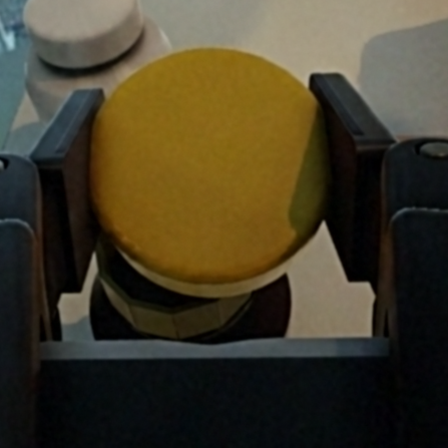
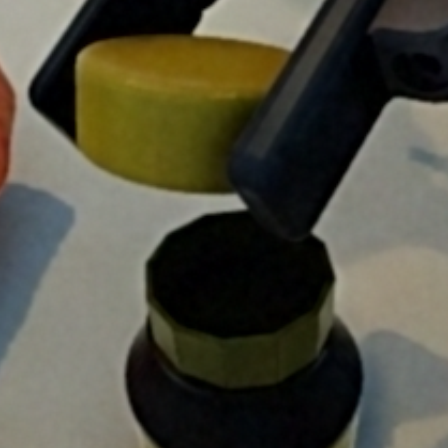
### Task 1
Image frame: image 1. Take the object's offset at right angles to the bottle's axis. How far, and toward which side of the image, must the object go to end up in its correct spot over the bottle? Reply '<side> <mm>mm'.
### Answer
left 9.4mm

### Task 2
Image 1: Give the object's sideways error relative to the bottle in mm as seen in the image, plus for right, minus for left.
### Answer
+9.4 mm

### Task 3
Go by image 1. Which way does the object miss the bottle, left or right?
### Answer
right

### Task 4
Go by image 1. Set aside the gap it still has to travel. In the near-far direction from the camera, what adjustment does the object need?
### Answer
Move it farther from the camera.

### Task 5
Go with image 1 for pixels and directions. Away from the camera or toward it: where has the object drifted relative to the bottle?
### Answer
Toward it

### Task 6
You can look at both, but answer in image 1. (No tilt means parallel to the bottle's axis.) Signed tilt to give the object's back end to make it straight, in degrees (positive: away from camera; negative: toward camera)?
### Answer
+18°
